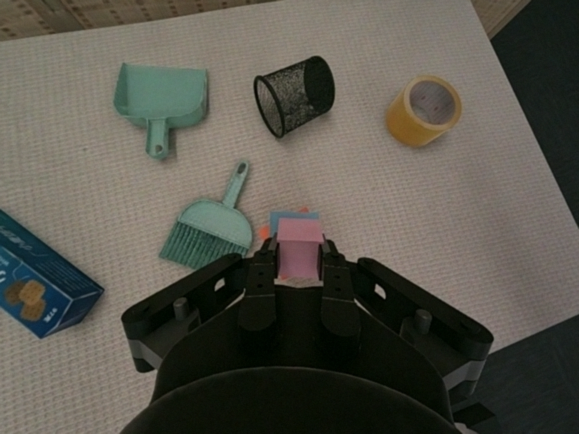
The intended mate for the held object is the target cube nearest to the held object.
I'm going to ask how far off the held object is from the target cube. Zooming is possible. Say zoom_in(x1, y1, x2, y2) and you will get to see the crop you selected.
zoom_in(250, 200, 350, 300)
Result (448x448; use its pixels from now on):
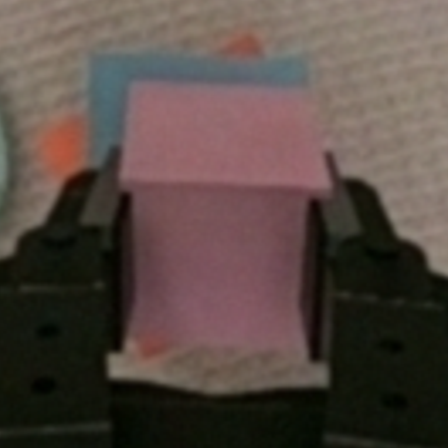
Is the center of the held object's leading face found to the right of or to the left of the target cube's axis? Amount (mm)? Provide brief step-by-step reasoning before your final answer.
Leading end at (218, 159), target cube at (198, 165)
Gap along the axis ≈ 15.0 mm
Pushed straight on, it lands at (210, 163)
Its miss has a component of 11.4 px to the right
Scale that way ≈ 4.46 px/mm
Offset = 11.4 / 4.46 = 2.6 mm
Answer: 2.6 mm right
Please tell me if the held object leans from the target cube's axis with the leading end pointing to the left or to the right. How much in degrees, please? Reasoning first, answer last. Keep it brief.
Leading end at (218, 159)
30 mm back along its center line: (216, 250)
If it were straight, that would be at (240, 150)
The difference has a component of 20.4 px to the left
At about 5.79 px/mm, that's 20.4 / 5.79 = 3.5 mm
Its tail end leans asin(3.5 / 30) = 7° that way, so its leading end points to the right
Answer: 7° right
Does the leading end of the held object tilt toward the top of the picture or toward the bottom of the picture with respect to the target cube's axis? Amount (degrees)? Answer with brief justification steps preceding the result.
Leading end at (218, 159)
30 mm back along its center line: (216, 250)
If it were straight, that would be at (240, 150)
The difference has a component of 99.9 px toward the bottom of the picture
At about 5.86 px/mm, that's 99.9 / 5.86 = 17.0 mm
Its tail end leans asin(17.0 / 30) = 35° that way, so its leading end points toward the top of the picture
Answer: 35° up
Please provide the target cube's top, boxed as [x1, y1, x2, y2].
[80, 51, 311, 282]
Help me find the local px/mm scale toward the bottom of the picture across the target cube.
4.5
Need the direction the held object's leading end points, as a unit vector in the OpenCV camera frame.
[0.06, -0.44, 0.90]
